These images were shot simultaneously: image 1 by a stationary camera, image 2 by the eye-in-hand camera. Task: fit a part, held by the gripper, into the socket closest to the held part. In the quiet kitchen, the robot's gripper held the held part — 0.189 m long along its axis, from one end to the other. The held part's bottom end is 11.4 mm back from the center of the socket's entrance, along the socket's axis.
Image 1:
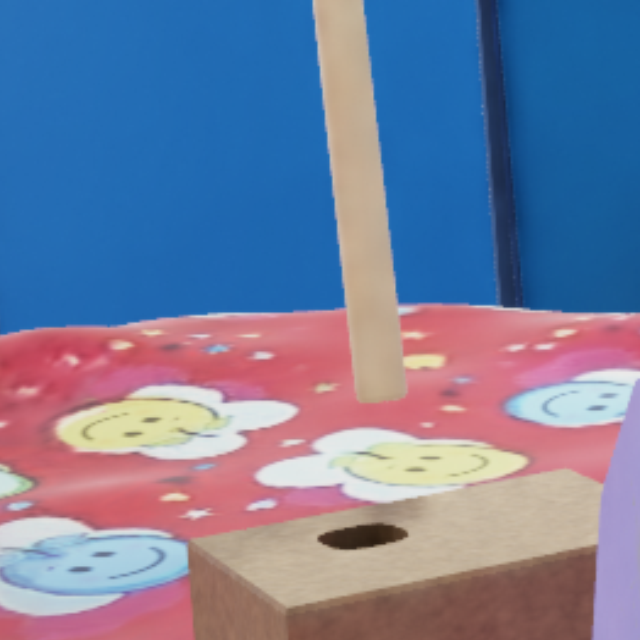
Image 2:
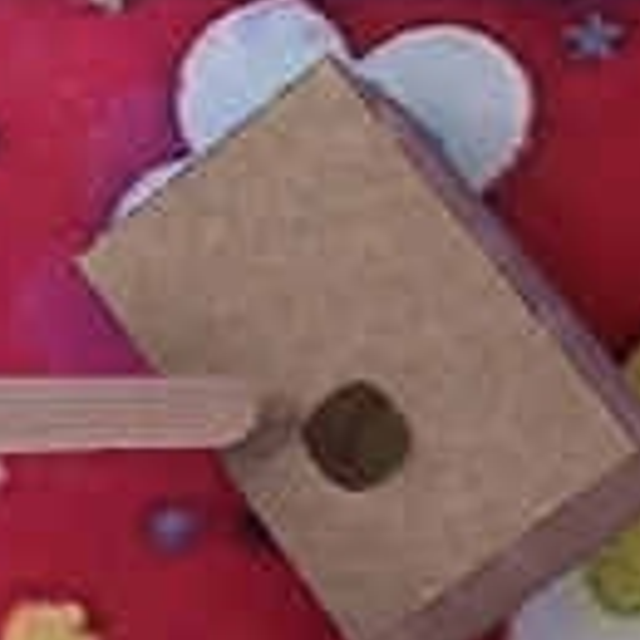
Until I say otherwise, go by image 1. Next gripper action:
Tilt the part's tail end 13° nearer to the camera, pivoting on its leading end. Move the part 2.9 mm to the left and 6.2 mm nearer to the camera. Then push it straight in.
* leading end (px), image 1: (382, 401)
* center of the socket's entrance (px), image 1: (362, 536)
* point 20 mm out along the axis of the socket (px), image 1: (346, 329)
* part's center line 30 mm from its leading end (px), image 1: (348, 96)
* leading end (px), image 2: (231, 411)
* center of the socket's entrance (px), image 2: (356, 436)
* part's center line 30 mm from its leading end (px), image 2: (20, 414)
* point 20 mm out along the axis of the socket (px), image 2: (284, 415)
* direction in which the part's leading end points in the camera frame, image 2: [0.65, 0.08, 0.75]
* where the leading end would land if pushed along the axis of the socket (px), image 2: (274, 423)
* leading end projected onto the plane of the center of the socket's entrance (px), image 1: (391, 516)
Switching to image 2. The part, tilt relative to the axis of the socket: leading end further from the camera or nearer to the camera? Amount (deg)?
nearer, 10°
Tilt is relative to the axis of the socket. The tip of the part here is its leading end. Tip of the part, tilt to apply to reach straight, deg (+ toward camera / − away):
-10°
